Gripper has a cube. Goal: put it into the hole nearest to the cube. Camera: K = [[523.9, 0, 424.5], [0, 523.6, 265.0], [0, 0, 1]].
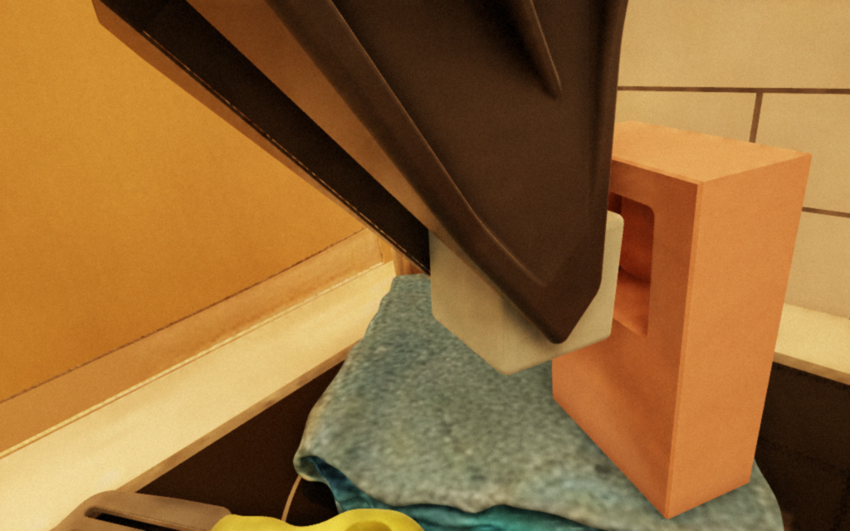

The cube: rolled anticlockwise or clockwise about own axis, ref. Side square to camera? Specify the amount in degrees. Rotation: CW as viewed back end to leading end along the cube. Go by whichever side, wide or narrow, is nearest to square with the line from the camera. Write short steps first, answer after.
Across its leading end, its midline runs from [566, 312] to [576, 197]
Square to the camera, that would run from [587, 317] to [555, 198]
So it's rolled about 29° clockwise
=> Clockwise, 29 deg

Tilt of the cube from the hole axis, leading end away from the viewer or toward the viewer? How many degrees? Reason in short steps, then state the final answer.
Leading end at [571, 257]
20 mm back along its center line: [481, 280]
If it were straight, that would be at [473, 284]
The difference has a component of 7.1 px toward the viewer
At about 1.95 px/mm, that's 7.1 / 1.95 = 3.6 mm
Its back end leans asin(3.6 / 20) = 10° that way, so its leading end points away from the viewer
=> Away, 10 deg

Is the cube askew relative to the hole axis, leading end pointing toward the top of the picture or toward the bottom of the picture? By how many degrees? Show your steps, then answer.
Leading end at [571, 257]
20 mm back along its center line: [481, 280]
If it were straight, that would be at [473, 284]
The difference has a component of 2.2 px toward the top of the picture
At about 5.76 px/mm, that's 2.2 / 5.76 = 0.4 mm
Its back end leans asin(0.4 / 20) = 1° that way, so its leading end points toward the bottom of the picture
=> Down, 1 deg

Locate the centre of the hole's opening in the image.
[601, 252]

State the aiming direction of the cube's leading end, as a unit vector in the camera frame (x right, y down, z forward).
[0.88, -0.20, 0.42]

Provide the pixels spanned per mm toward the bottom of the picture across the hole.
5.3

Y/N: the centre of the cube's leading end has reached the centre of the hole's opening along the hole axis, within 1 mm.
No

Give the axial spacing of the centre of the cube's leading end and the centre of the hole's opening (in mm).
6.8 mm

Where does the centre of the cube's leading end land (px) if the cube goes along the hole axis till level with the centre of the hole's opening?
[602, 248]

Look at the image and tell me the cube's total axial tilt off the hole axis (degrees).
11 deg
